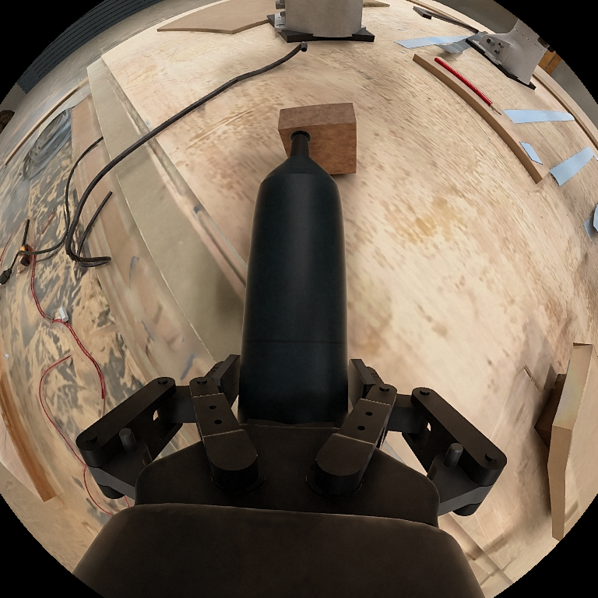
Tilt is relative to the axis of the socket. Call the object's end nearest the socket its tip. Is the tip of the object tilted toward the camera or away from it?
away

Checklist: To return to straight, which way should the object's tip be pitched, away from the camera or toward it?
The tip should be pitched 4° toward the camera.

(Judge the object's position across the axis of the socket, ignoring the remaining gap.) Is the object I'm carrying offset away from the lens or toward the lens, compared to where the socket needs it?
It's offset toward the lens.

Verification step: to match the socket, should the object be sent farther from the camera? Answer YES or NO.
YES

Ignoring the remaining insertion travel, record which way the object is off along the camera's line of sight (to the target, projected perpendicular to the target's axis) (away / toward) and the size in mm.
Toward, 2 mm
